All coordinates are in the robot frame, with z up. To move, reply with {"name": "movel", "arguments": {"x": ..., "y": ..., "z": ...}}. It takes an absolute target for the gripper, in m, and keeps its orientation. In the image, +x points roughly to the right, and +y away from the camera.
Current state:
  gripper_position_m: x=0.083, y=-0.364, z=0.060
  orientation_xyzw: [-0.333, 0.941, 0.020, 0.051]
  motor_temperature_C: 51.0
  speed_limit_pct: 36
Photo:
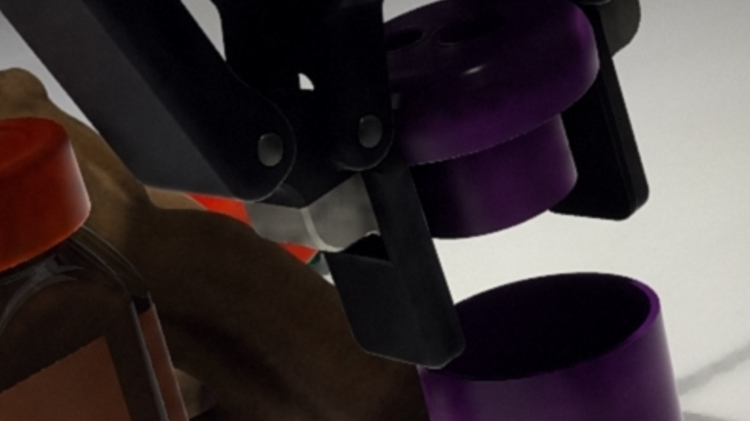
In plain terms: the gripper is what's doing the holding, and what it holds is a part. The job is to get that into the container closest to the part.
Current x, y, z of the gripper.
x=0.083, y=-0.364, z=0.060
